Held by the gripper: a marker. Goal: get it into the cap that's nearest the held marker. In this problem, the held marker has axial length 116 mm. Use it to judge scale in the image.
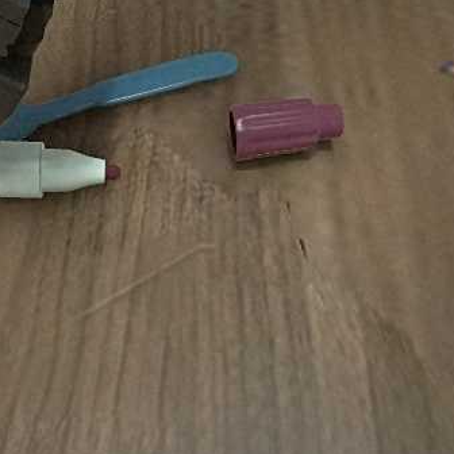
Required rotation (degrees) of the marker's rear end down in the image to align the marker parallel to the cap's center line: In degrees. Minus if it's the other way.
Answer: 8

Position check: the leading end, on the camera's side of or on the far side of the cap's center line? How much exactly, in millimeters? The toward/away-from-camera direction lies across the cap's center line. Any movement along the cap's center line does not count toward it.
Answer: Unclear from this view: probably between 2 mm to the camera's side and 14 mm to the far side. A closer look or another angle would help.

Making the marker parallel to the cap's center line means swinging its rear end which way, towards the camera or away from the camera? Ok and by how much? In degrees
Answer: away, 9°

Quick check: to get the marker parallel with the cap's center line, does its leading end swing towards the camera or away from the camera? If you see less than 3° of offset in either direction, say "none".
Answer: towards
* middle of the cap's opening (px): (233, 133)
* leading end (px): (120, 171)
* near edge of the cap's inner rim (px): (235, 132)
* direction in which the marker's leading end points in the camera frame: [1.00, 0.02, 0.07]
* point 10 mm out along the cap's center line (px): (200, 137)
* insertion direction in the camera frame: [0.99, -0.12, -0.09]
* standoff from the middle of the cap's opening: 36 mm
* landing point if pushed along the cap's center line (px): (235, 157)
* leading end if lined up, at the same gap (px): (116, 148)
